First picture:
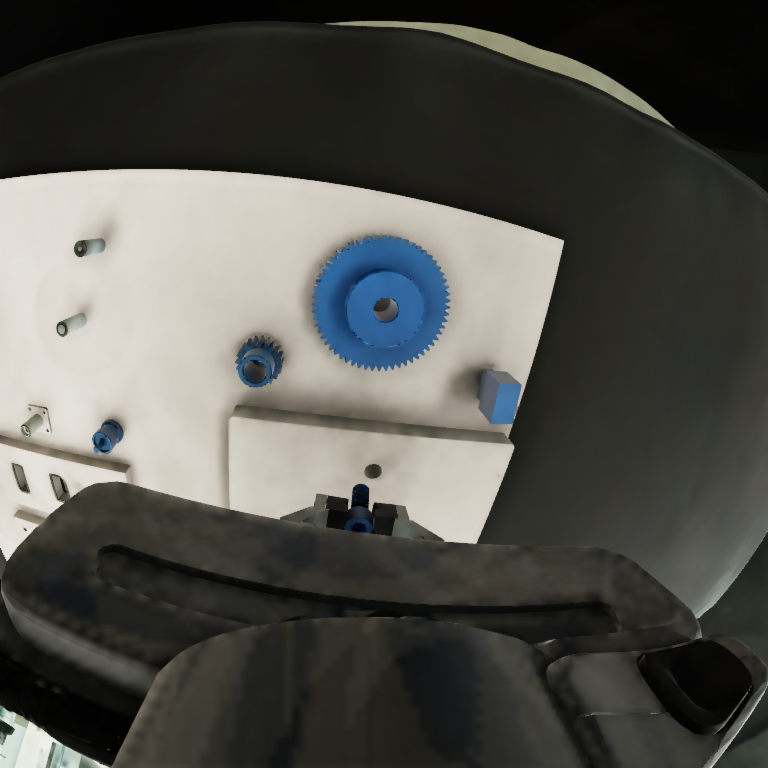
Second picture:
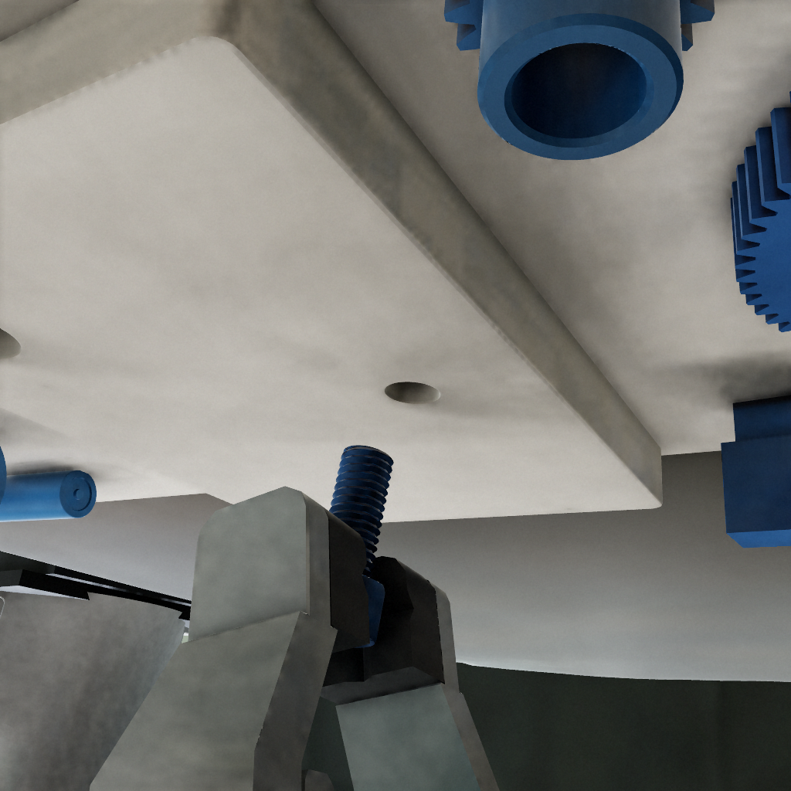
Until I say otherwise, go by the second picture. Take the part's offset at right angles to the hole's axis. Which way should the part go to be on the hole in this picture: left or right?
right
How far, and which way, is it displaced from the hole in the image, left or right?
6.1 mm left
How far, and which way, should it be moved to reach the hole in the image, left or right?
6.1 mm right
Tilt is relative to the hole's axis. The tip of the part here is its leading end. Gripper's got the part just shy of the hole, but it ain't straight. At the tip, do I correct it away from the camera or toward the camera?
Toward
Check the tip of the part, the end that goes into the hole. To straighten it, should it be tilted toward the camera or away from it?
Toward the camera
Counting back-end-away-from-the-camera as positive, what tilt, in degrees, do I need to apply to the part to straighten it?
6 degrees
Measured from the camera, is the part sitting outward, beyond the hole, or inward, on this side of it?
Inward
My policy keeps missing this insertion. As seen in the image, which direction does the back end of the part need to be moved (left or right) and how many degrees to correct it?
Right, 5 degrees
